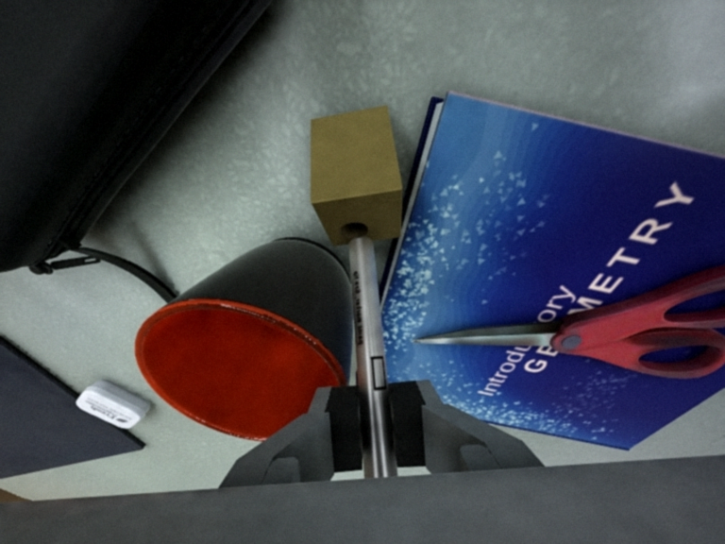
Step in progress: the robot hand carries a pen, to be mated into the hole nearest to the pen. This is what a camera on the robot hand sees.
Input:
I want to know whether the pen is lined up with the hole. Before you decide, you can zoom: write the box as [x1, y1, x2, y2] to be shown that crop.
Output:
[320, 200, 440, 320]
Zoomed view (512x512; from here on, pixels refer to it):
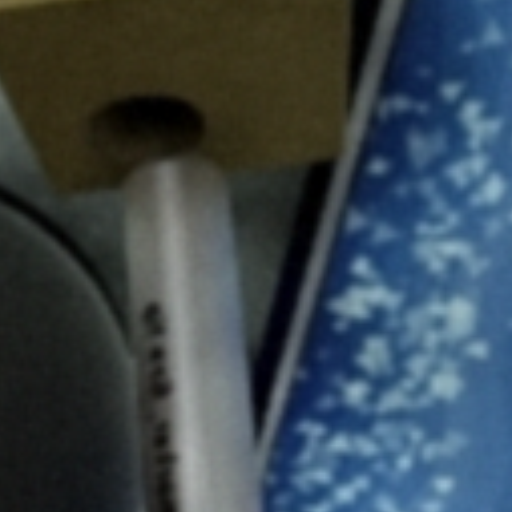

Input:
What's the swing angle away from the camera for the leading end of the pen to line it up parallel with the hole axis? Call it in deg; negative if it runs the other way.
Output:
0

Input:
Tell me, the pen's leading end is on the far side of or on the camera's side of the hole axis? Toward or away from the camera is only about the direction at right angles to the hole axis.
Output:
Far side

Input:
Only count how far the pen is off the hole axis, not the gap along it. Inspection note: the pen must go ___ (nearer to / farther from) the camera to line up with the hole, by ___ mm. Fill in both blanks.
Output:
Nearer to, 5 mm

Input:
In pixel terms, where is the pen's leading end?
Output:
(174, 177)

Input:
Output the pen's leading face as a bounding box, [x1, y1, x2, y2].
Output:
[122, 150, 225, 202]

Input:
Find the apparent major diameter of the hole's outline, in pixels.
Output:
122

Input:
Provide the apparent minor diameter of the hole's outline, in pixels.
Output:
67

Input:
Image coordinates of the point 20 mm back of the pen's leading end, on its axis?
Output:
(189, 357)

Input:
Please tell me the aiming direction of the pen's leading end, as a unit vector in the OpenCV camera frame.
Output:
[-0.08, -0.92, 0.39]

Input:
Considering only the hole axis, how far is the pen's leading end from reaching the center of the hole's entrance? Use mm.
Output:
3 mm

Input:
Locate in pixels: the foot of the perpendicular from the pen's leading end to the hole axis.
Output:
(147, 152)

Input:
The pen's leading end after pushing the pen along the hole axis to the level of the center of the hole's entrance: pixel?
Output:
(172, 157)

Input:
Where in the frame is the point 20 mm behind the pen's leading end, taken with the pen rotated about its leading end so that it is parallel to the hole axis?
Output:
(190, 357)
